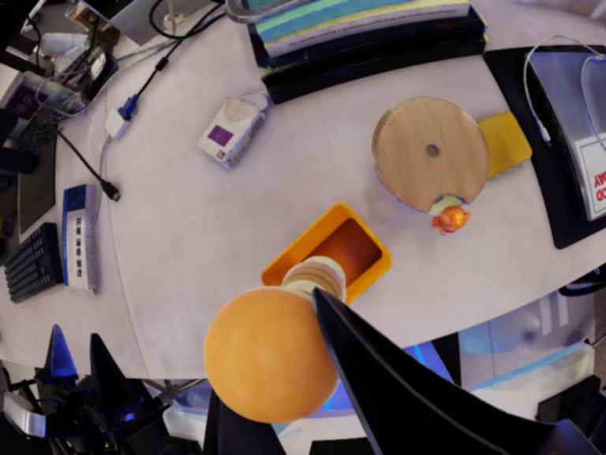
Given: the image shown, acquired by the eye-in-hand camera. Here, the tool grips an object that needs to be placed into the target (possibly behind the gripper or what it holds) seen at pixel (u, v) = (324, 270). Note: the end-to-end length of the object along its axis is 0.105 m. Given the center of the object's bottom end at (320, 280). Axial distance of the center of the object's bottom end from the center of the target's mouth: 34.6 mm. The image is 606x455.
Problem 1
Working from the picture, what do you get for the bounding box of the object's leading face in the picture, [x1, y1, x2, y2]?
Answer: [295, 255, 345, 304]

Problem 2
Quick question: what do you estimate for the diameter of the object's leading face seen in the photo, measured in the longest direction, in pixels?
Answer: 51 px

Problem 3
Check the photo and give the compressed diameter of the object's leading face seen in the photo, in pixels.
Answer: 48 px

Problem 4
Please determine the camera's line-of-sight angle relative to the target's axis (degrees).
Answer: 11°

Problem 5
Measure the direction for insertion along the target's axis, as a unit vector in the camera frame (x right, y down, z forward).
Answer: [0.23, 0.04, 0.97]

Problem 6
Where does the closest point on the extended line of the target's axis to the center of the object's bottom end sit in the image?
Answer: (315, 276)

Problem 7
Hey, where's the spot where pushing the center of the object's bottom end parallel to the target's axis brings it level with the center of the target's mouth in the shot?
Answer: (328, 273)

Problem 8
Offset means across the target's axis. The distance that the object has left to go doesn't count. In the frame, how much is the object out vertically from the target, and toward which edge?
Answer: 2.5 mm, toward the bottom edge

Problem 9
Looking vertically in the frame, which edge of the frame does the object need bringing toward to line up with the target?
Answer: The top edge

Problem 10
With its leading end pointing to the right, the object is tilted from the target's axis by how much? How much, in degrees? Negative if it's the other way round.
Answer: 0

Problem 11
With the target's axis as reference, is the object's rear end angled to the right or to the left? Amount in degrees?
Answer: 0°

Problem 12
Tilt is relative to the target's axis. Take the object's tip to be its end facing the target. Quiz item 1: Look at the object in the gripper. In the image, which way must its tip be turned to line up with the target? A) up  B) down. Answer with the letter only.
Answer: B
